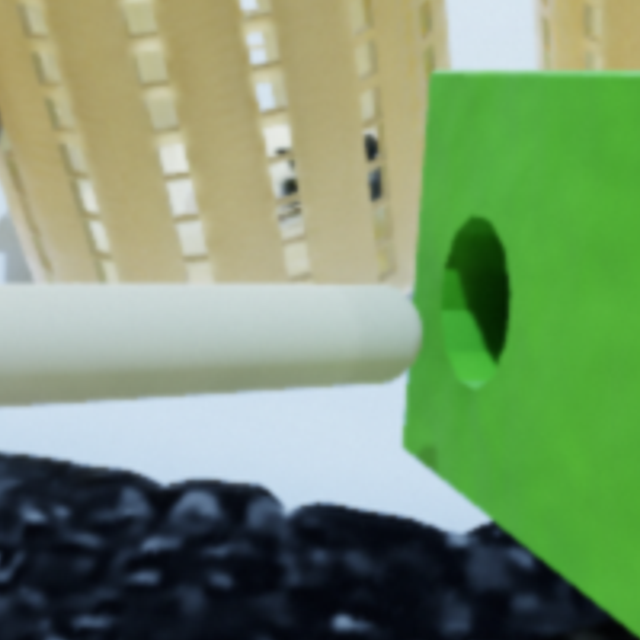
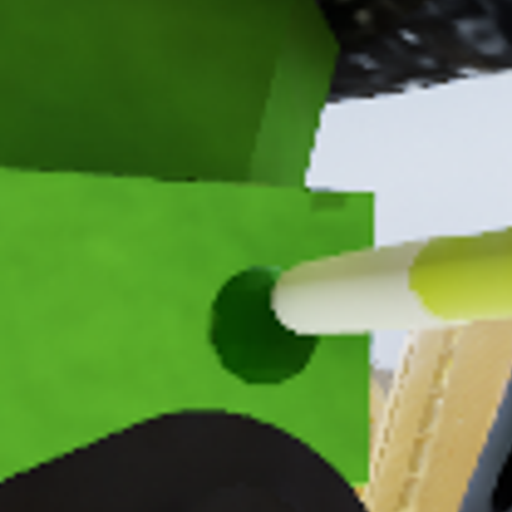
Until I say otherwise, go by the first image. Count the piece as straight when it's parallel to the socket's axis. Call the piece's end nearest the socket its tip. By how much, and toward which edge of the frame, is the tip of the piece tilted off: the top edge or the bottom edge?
2° toward the top edge
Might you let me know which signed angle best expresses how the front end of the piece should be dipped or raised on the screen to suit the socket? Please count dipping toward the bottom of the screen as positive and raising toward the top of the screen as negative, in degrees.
+2°
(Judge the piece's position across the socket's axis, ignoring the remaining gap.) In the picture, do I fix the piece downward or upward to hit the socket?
Fix it upward in the picture.
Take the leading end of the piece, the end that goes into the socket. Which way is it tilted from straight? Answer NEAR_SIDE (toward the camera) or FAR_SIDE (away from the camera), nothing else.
FAR_SIDE
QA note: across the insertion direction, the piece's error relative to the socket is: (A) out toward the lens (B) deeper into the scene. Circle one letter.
B
